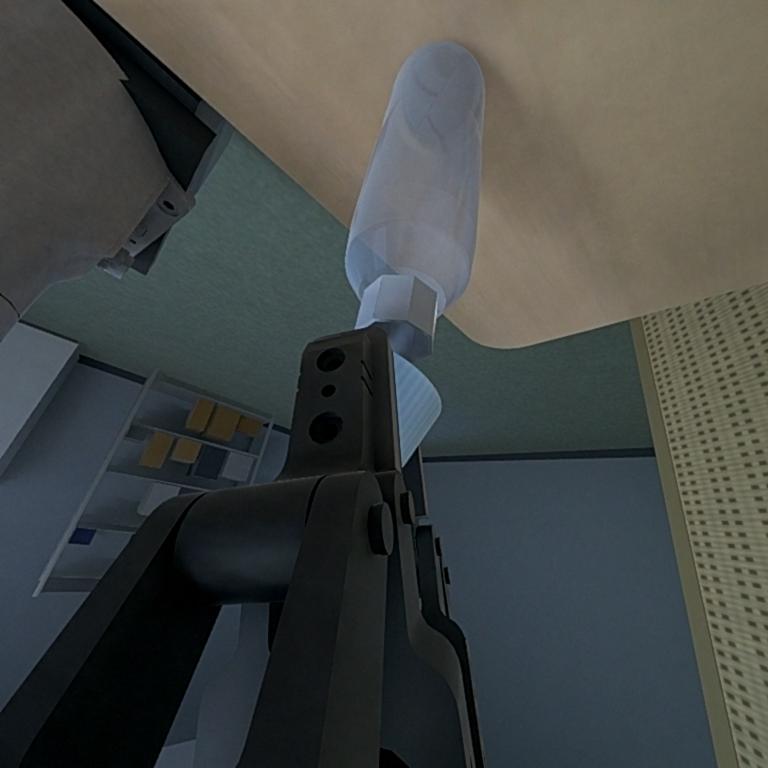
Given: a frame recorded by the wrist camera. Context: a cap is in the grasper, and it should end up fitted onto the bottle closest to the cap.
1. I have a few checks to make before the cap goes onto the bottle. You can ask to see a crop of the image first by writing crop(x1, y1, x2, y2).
crop(300, 270, 490, 460)
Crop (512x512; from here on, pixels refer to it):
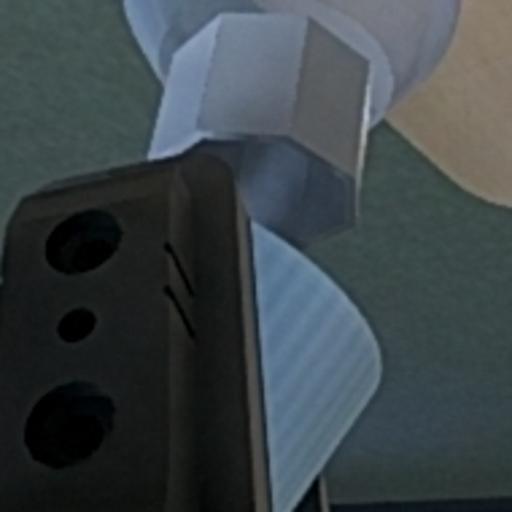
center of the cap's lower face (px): (254, 298)
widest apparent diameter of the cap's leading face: 301 px
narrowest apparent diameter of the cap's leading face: 114 px
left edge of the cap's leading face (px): (134, 221)
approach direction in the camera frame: [0.17, -0.89, 0.41]
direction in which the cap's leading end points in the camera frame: [0.56, -0.75, 0.35]
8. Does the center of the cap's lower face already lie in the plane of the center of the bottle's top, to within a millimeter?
no
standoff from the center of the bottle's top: 17.4 mm
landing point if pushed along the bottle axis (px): (275, 172)
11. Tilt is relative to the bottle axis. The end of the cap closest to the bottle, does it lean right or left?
It leans right.
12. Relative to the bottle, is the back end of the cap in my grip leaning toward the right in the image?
No
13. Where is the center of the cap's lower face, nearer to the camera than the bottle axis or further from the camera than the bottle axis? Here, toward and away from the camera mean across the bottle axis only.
nearer
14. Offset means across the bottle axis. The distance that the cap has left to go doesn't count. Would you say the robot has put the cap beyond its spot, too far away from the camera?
No
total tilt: 25°
